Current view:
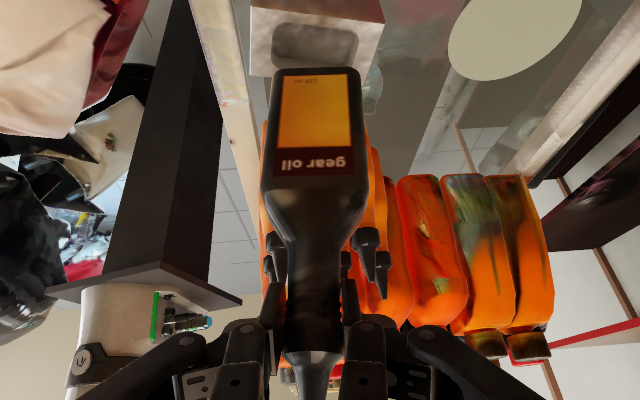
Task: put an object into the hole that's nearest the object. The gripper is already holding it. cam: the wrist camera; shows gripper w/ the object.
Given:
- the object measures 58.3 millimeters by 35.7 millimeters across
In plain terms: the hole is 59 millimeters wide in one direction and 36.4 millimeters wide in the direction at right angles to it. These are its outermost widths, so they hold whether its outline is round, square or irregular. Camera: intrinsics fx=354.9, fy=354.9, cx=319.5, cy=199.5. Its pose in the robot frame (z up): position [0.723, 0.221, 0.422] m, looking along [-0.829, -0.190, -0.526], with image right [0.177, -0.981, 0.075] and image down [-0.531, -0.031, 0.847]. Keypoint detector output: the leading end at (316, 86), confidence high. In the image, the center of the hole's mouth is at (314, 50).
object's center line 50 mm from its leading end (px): (316, 141)
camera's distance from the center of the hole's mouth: 26.6 cm
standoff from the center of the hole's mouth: 24.1 mm
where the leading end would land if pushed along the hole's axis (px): (314, 63)
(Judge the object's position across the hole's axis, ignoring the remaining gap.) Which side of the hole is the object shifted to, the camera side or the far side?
The far side, 10.5 mm.
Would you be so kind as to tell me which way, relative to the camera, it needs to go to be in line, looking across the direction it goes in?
Toward the camera
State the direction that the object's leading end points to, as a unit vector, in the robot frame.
[-0.01, -0.08, -1.00]
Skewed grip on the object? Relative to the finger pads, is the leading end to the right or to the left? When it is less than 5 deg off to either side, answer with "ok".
ok
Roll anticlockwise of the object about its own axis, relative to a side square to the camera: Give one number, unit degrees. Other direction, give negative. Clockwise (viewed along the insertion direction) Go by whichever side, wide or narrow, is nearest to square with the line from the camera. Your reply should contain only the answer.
4
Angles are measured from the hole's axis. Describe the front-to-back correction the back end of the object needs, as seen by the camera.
Leaning away from the camera
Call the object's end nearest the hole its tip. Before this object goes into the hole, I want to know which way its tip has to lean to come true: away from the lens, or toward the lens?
Toward the lens
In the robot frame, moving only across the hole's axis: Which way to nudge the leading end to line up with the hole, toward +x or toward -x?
+x
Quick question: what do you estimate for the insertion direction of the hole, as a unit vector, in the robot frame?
[0.00, 0.00, -1.00]
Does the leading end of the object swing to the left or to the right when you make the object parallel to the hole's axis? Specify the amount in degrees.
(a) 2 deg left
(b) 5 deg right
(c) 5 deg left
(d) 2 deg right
c
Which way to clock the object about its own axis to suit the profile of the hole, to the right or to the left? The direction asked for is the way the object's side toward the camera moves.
right
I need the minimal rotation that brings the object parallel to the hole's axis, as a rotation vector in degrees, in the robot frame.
[5, 0, 0]
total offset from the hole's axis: 10.5 mm
